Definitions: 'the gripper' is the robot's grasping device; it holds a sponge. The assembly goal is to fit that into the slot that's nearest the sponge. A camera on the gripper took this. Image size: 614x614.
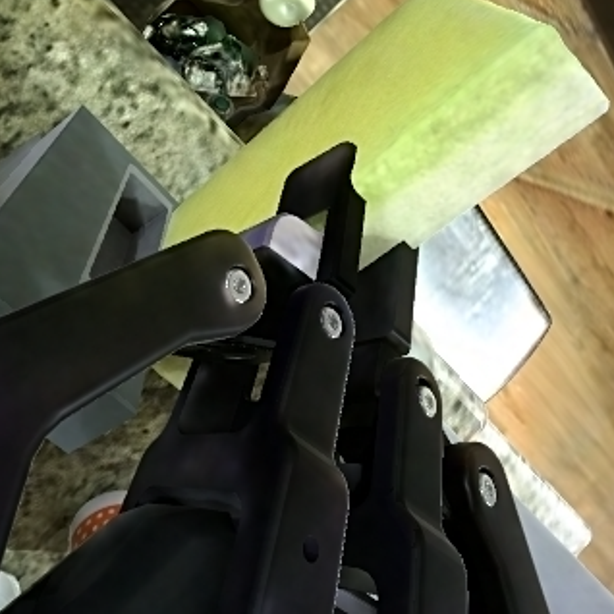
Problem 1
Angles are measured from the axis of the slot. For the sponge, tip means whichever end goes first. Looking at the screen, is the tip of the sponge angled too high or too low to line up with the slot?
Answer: Too low
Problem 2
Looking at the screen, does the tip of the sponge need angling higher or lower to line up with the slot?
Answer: Higher
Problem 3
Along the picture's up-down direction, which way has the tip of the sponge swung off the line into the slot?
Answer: Downward
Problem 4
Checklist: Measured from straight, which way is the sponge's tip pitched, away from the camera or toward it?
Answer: The tip is pitched 3° away from the camera.
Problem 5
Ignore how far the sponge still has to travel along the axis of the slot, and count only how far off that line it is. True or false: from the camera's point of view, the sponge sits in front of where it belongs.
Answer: True
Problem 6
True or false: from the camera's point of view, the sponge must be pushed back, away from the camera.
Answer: True
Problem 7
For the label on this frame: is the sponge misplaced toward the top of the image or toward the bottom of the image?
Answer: Bottom
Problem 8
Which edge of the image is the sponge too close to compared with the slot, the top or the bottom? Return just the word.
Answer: bottom
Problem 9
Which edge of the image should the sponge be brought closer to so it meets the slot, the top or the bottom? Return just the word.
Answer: top
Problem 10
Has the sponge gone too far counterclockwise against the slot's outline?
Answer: No
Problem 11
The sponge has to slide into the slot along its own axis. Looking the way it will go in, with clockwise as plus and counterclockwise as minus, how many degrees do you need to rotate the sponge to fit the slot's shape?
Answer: -2°
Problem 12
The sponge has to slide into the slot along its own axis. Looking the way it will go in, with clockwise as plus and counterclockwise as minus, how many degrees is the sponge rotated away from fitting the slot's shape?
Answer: +2°
